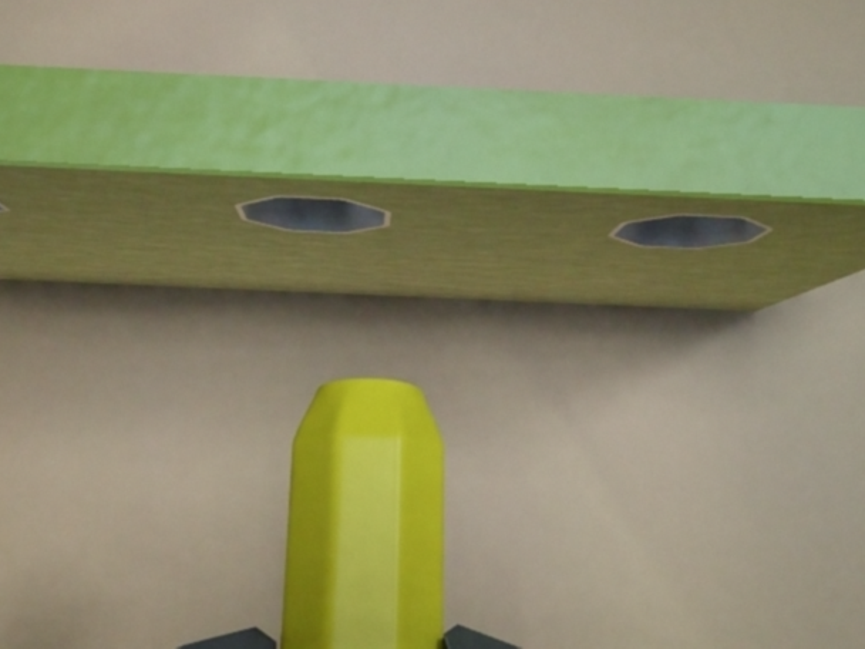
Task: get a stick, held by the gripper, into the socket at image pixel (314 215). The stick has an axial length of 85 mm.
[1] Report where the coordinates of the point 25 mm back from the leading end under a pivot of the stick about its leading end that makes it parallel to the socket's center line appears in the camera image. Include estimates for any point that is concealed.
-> [360, 610]
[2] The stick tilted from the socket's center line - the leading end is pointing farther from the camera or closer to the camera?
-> Farther
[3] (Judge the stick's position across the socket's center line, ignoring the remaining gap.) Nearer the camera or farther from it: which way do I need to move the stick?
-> Farther from it.
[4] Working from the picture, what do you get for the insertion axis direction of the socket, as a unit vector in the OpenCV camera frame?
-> [0.04, -0.98, 0.21]
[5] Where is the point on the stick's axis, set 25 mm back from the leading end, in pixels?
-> [362, 612]
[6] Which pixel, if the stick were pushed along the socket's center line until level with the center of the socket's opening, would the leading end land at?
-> [380, 162]
